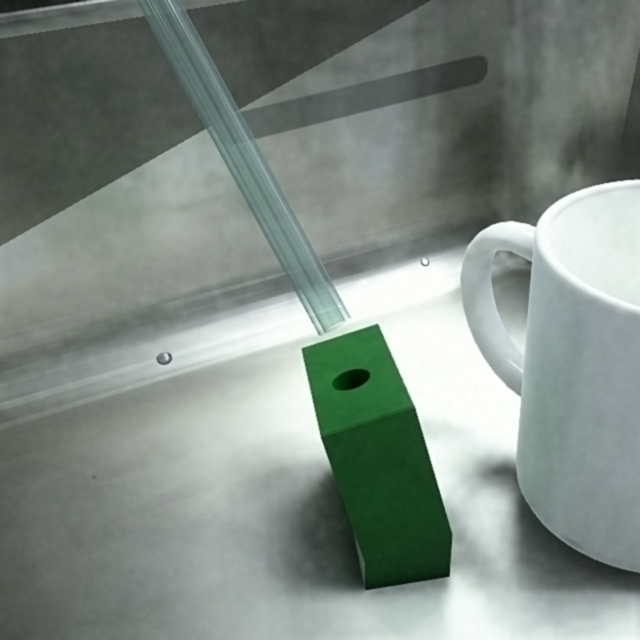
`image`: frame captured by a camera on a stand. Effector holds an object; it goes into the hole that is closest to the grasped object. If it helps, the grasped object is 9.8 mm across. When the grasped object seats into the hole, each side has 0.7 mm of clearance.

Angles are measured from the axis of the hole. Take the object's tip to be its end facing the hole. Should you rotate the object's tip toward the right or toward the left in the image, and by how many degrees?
Toward the left, 10°

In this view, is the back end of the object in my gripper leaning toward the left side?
Yes

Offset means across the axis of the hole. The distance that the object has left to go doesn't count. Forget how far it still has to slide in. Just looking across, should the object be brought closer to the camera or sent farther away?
farther away

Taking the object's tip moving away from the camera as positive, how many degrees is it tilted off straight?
-16°

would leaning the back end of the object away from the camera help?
no
